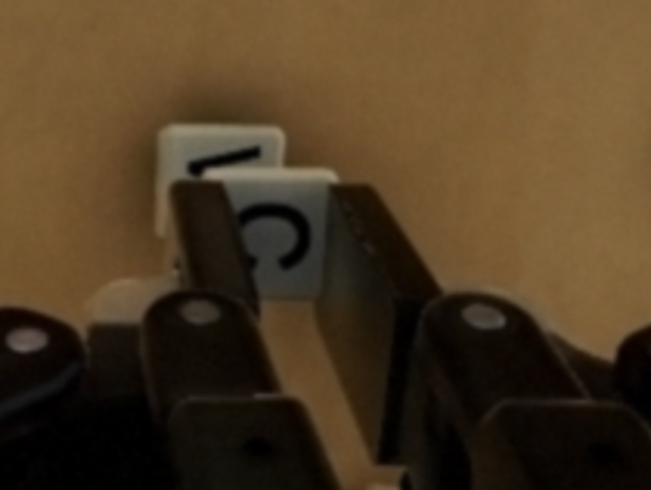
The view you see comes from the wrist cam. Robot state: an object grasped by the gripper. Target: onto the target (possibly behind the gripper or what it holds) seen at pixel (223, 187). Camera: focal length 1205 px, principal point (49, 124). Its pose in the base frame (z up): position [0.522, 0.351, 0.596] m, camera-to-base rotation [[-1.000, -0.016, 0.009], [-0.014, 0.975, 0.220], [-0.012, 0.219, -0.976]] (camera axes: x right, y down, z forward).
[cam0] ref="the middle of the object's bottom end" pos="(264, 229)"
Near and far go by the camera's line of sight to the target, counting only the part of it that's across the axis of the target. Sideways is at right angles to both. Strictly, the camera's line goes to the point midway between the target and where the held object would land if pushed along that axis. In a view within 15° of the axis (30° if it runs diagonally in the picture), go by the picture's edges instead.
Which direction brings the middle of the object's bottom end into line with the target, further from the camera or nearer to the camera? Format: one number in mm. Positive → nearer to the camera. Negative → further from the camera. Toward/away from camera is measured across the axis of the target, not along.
1.8
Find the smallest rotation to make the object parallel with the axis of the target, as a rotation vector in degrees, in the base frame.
[3, 1, 0]
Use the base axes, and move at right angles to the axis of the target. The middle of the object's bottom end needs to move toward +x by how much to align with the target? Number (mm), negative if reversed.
3.1
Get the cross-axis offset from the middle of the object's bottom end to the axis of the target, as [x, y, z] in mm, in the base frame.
[3.1, -0.4, 0.0]
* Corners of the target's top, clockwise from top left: (166, 128), (286, 130), (279, 244), (162, 242)
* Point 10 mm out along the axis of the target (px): (232, 205)
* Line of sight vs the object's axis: 23°
